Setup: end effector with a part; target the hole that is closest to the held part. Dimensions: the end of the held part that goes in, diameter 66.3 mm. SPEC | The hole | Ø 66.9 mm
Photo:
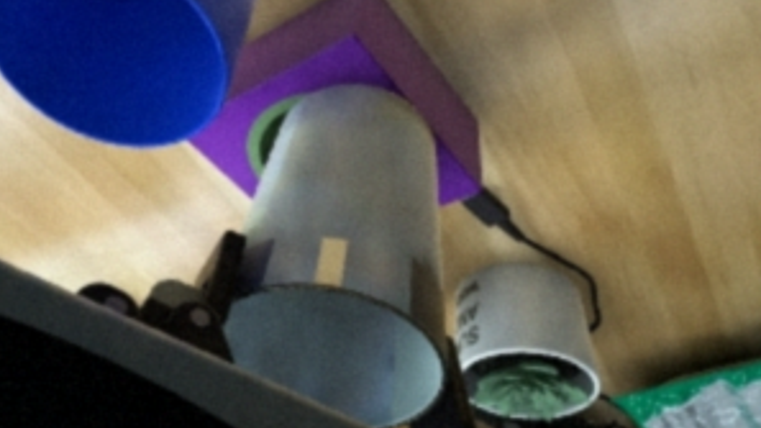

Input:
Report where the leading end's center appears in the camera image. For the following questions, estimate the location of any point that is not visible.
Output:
(357, 144)
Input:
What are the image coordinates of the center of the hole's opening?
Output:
(333, 161)
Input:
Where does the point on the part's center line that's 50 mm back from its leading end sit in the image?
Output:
(342, 235)
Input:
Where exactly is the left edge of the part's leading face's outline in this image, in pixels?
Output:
(283, 130)
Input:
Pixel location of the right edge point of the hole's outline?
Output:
(408, 174)
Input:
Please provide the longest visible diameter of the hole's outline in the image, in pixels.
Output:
152 px
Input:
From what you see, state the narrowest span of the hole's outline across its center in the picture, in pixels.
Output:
106 px
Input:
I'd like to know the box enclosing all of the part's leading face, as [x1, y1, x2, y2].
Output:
[283, 82, 432, 199]
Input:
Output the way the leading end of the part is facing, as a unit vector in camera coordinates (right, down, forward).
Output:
[0.12, -0.52, 0.85]
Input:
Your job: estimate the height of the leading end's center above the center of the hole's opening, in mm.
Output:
3.3 mm
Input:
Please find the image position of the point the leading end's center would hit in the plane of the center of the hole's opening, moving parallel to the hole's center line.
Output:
(358, 139)
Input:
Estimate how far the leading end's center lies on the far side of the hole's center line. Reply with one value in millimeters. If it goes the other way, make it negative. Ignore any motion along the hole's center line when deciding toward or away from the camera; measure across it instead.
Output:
-15.9
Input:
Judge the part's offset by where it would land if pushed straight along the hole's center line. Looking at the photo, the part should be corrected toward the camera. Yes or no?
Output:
No
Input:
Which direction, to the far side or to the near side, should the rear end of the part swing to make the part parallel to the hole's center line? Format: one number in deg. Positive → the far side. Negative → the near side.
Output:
5
